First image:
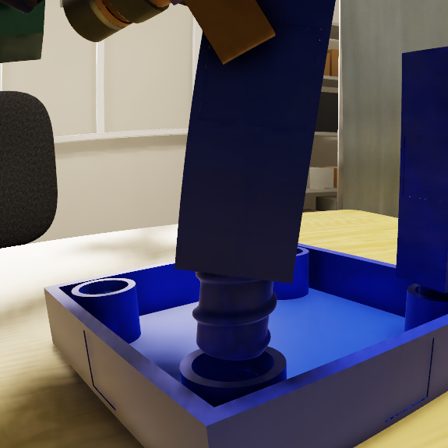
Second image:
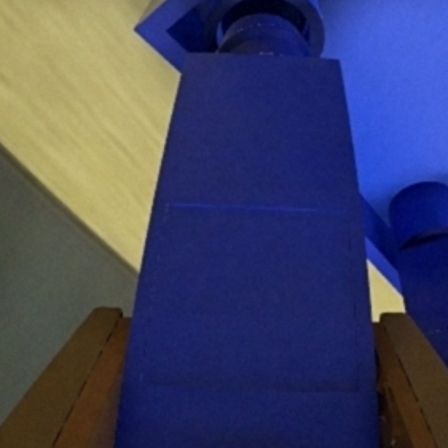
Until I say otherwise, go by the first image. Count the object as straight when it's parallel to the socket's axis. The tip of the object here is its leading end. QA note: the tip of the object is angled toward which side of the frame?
Left
